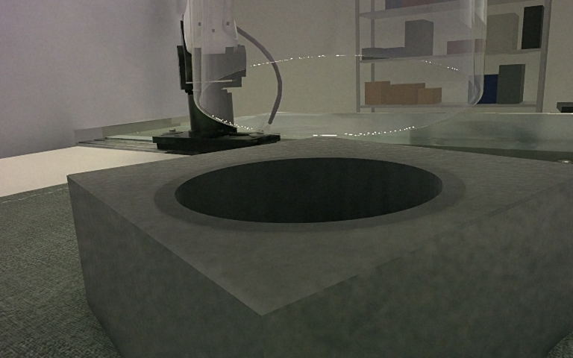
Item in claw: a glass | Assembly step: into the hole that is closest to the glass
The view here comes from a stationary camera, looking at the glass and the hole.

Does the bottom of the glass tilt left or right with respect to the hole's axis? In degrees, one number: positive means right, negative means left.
0
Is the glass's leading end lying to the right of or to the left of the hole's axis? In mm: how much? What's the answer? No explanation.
right, 9.2 mm
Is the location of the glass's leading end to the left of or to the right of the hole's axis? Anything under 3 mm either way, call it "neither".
right
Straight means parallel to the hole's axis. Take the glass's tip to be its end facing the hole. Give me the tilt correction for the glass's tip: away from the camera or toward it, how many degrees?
Toward the camera, 15°
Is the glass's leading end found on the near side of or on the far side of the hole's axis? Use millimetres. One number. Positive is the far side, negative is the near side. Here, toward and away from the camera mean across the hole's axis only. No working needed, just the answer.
-3.4
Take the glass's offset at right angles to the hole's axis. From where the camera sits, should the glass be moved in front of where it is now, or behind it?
behind
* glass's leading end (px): (333, 85)
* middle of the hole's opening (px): (306, 181)
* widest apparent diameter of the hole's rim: 268 px
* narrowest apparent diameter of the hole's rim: 65 px
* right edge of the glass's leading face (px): (475, 80)
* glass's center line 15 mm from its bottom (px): (333, 34)
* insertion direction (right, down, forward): [0.05, 0.97, 0.23]
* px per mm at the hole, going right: 3.1
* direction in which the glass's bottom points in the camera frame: [0.05, 0.88, 0.46]
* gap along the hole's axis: 30.0 mm
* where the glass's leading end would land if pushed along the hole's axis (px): (335, 182)
